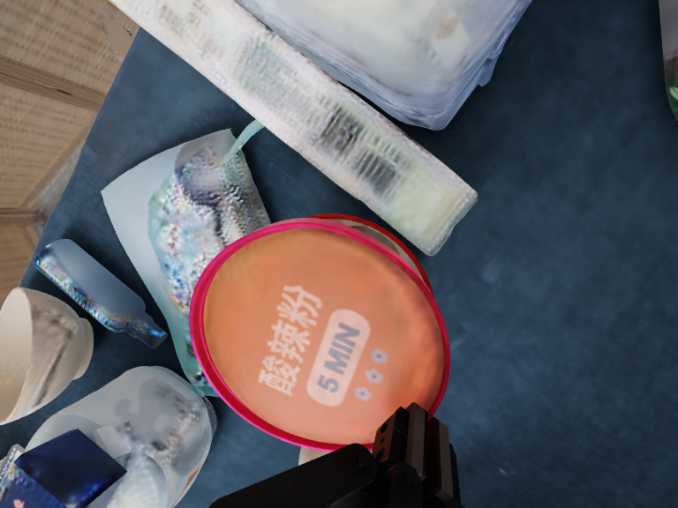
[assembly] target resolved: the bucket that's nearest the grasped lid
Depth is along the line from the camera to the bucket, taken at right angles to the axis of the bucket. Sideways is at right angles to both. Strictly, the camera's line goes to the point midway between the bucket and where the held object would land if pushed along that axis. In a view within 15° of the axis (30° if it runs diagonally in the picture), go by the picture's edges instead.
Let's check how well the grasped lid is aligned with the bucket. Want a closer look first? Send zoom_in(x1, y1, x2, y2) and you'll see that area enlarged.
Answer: zoom_in(120, 70, 540, 490)
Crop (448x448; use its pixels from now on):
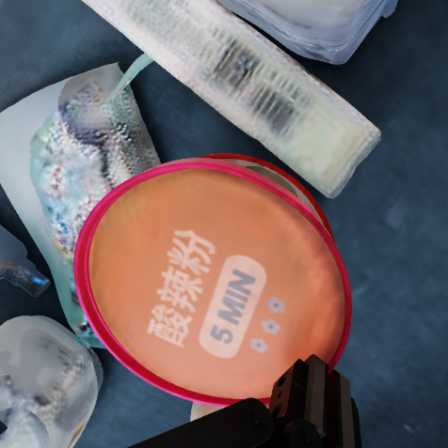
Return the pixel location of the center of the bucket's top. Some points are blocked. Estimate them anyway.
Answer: (227, 262)
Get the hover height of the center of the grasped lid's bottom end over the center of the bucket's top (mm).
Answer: 22
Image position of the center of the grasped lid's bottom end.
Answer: (212, 285)
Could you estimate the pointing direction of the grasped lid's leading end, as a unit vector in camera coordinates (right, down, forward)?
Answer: [0.23, -0.30, 0.93]
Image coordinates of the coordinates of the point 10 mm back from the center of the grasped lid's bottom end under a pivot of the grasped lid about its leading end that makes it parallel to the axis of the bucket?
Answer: (207, 294)
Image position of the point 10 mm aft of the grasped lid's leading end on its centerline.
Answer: (206, 297)
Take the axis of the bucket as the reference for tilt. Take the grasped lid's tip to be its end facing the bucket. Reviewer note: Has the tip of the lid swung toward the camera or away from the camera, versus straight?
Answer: The tip has swung 9.7° toward the camera.
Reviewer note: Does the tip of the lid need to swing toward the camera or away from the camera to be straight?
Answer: The tip needs to swing 9.7° away from the camera.
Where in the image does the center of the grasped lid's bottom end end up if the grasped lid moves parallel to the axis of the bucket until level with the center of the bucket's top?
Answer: (222, 269)
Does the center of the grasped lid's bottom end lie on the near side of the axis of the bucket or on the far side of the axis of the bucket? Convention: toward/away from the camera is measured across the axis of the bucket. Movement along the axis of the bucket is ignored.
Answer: far side
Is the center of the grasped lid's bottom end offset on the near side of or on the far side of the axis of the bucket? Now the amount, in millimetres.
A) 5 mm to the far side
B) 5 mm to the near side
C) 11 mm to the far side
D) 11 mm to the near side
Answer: A
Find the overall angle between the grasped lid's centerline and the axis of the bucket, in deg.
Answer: 9.8
